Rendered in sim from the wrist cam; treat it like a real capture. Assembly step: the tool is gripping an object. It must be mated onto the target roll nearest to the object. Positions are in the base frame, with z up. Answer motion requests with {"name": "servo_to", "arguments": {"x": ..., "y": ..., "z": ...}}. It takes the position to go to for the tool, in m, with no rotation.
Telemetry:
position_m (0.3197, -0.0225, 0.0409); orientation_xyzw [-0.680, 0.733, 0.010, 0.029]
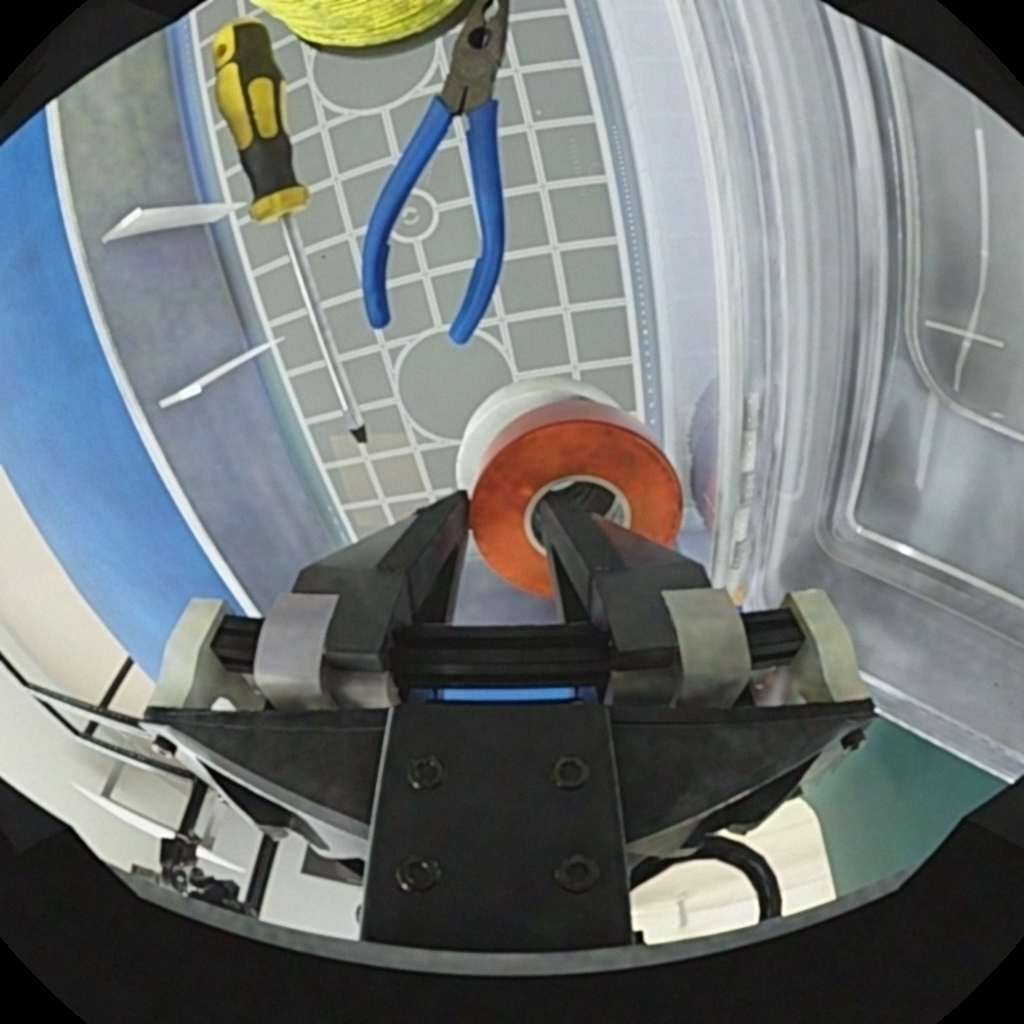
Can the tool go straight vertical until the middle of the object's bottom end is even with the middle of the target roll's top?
{"name": "servo_to", "arguments": {"x": 0.3197, "y": -0.0225, "z": 0.0296}}

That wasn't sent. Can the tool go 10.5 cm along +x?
{"name": "servo_to", "arguments": {"x": 0.4247, "y": -0.0225, "z": 0.0409}}

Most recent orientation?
[-0.680, 0.733, 0.010, 0.029]
